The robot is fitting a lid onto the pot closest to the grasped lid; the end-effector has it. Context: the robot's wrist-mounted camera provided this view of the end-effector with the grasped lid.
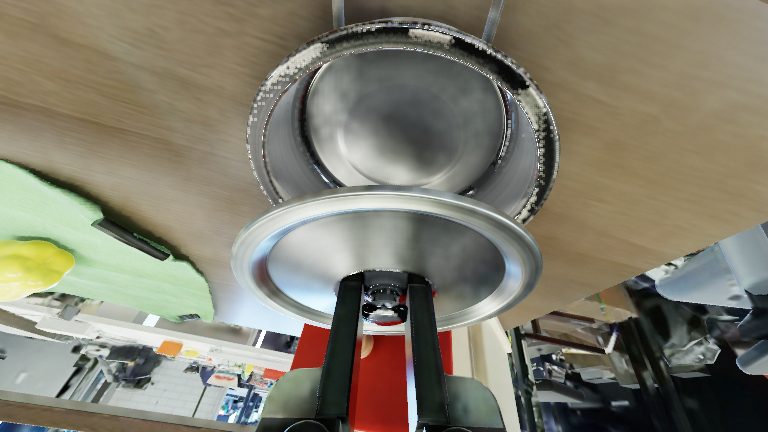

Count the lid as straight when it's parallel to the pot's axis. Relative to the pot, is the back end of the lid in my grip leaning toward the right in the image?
Yes
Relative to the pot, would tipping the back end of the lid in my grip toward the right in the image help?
No
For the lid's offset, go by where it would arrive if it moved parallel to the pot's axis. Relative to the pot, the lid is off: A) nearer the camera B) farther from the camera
B
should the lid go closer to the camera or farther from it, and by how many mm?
closer to the camera, 21 mm
